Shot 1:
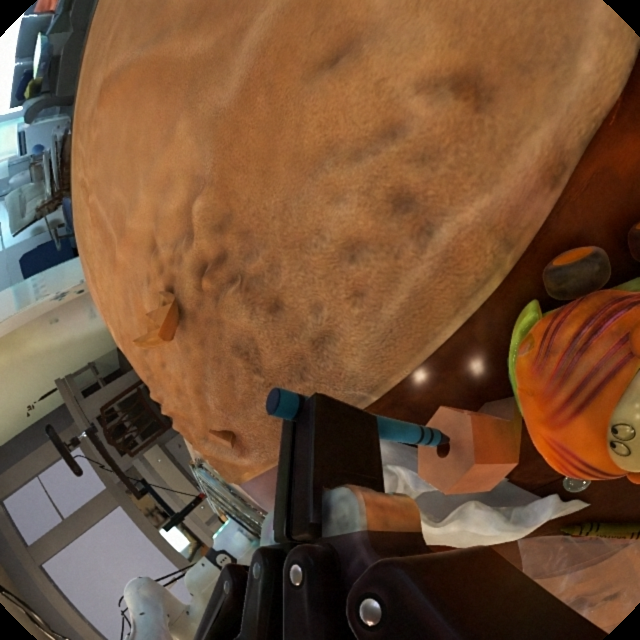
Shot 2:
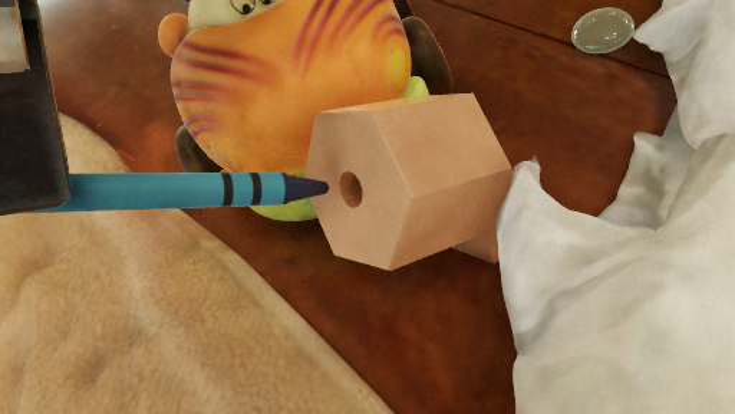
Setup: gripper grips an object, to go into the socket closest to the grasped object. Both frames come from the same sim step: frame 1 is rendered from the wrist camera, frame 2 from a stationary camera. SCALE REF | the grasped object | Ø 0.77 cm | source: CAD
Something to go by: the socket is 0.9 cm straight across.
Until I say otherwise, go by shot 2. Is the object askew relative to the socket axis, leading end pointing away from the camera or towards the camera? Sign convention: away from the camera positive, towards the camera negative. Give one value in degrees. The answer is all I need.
-9
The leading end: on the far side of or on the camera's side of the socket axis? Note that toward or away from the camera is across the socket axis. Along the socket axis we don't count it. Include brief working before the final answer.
Shot 2: leading end at (327, 187), socket at (350, 189)
Shot 1: leading end at (448, 439), socket at (443, 448)
Let g be the gap along the axis, d the offset away from shot 2's camera, and s the offset downward in shot 2
s ≈ -1.9 mm
In shot 2 it looks 5.3 mm out along the axis: 0.81 g + 0.59 d = 5.3
In shot 1 it looks -1.7 mm out along the axis: 0.72 g - 0.36 d + 0.59 s = -1.7
Solving: g = 2.2 mm, d = 6.0 mm
So: Far side
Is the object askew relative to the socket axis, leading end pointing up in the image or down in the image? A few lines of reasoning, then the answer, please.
Leading end at (327, 187)
50 mm back along its center line: (105, 191)
If it were straight, that would be at (120, 241)
The difference has a component of 53.9 px up in the image
At about 5.03 px/mm, that's 53.9 / 5.03 = 10.7 mm
Its rear end leans asin(10.7 / 50) = 12° that way, so its leading end points down in the image
So: Down
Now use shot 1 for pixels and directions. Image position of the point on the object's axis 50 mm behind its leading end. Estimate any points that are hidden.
(369, 425)
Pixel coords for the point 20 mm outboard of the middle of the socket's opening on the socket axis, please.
(409, 445)
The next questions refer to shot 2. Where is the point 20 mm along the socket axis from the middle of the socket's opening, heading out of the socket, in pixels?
(279, 209)
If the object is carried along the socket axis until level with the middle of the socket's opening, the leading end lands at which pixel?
(335, 185)
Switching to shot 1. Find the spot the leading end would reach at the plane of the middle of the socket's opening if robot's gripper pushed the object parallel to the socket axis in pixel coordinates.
(451, 440)
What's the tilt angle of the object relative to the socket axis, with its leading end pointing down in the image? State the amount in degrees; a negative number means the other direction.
1
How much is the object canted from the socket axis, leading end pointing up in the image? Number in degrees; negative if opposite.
-1
